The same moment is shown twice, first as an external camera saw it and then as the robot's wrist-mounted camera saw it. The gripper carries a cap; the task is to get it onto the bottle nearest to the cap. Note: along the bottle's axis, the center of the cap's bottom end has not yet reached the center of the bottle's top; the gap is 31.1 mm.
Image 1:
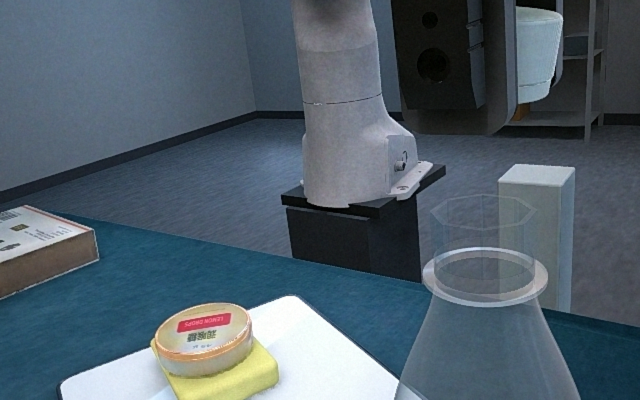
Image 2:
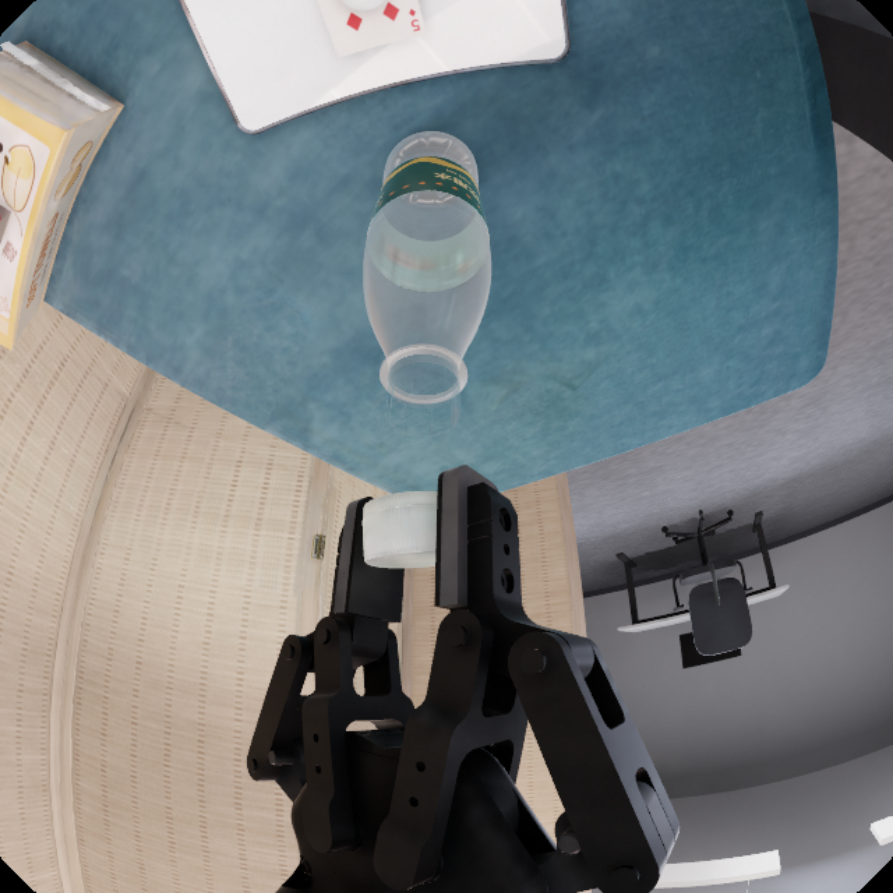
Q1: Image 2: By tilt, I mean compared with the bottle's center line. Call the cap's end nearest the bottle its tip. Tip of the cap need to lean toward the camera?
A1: No
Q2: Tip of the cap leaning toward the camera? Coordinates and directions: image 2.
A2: Yes
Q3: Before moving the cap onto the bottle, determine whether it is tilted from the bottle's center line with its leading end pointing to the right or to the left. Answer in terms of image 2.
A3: Left
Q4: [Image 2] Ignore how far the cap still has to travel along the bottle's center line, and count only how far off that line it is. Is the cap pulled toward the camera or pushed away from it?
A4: pushed
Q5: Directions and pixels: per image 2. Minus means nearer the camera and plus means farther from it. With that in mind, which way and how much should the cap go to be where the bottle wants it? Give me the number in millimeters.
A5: -2 mm
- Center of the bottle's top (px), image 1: (482,210)
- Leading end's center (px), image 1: (477,87)
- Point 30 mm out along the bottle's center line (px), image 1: (479,90)
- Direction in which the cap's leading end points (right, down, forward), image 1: [0.00, 0.91, 0.42]
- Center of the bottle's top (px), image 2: (422,417)
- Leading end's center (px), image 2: (414,506)
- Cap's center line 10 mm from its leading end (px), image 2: (416,539)
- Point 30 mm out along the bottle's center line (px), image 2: (420,500)
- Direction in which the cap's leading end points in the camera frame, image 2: [-0.08, -0.91, 0.40]
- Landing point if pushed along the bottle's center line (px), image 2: (417,420)
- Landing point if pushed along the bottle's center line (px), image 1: (480,214)
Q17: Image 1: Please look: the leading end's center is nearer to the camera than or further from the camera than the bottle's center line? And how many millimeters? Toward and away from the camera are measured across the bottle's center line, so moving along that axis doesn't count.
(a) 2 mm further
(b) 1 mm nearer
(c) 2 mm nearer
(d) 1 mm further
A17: c
